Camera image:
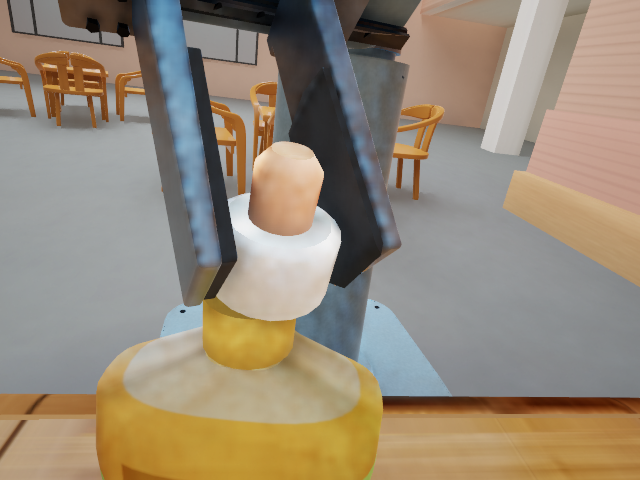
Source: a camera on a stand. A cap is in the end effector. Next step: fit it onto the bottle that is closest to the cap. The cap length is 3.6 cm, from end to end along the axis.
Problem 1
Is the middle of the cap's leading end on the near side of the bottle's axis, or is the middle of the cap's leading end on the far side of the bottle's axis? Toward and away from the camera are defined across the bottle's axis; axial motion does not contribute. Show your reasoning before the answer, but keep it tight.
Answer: Leading end at [269, 277], bottle at [251, 291]
Gap along the axis ≈ 3.8 mm
Pushed straight on, it lands at [268, 289]
Its miss has a component of 3.0 px to the far side
Scale that way ≈ 1.93 px/mm
Offset = 3.0 / 1.93 = 1.6 mm
So: Far side
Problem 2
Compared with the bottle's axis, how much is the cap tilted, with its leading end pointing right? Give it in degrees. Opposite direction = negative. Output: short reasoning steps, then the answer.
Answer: Leading end at [269, 277]
30 mm back along its center line: [288, 176]
If it were straight, that would be at [278, 165]
The difference has a component of 9.5 px right
At about 4.38 px/mm, that's 9.5 / 4.38 = 2.2 mm
Its rear end leans asin(2.2 / 30) = 4° that way, so its leading end points left
So: -4
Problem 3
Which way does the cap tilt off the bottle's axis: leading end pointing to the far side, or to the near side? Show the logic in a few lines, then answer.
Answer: If it were straight, the cap would be seen about 61° from end-on
It's seen about 50° from end-on
Its rear end leans 61 - 50 = 11° to the near side, so its leading end points to the far side
So: Far side
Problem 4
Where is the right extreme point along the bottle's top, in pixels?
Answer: [299, 294]
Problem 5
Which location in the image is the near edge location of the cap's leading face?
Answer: [266, 320]
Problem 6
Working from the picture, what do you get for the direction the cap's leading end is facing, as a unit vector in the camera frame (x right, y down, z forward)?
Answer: [-0.21, 0.81, 0.55]
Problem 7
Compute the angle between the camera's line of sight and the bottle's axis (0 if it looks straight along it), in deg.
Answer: 59°
